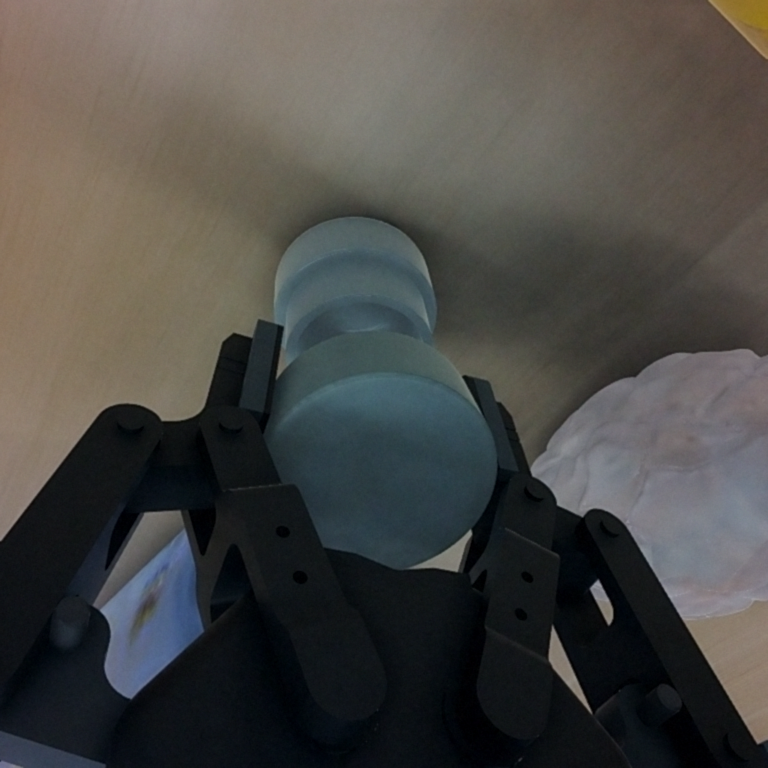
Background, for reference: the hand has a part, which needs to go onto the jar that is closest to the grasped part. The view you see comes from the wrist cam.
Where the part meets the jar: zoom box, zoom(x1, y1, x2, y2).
zoom(170, 190, 560, 580)
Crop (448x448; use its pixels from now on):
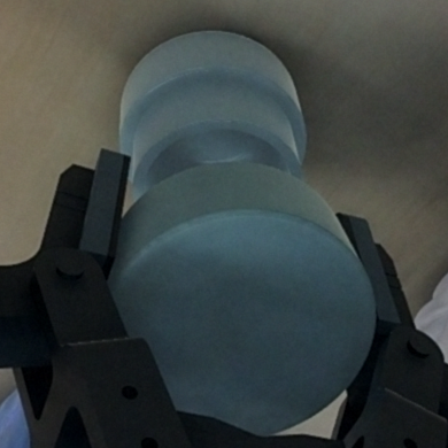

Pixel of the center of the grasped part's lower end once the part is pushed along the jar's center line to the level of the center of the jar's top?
[216, 174]

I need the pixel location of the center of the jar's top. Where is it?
[218, 191]

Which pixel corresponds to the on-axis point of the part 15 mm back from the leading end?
[236, 312]

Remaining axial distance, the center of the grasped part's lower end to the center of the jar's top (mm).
35.8 mm

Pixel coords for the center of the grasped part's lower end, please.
[227, 275]

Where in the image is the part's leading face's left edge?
[105, 292]

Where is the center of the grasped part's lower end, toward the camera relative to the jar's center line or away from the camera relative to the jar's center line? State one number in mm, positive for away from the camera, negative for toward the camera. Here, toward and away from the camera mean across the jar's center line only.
-5.3

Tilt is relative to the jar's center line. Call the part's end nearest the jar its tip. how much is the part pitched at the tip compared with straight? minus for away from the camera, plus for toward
-14.1°

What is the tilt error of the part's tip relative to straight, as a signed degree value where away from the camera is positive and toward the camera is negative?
+14.1°

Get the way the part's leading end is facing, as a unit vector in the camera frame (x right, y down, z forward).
[-0.13, -0.45, 0.88]

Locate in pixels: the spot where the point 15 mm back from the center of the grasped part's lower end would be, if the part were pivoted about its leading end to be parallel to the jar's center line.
[233, 327]
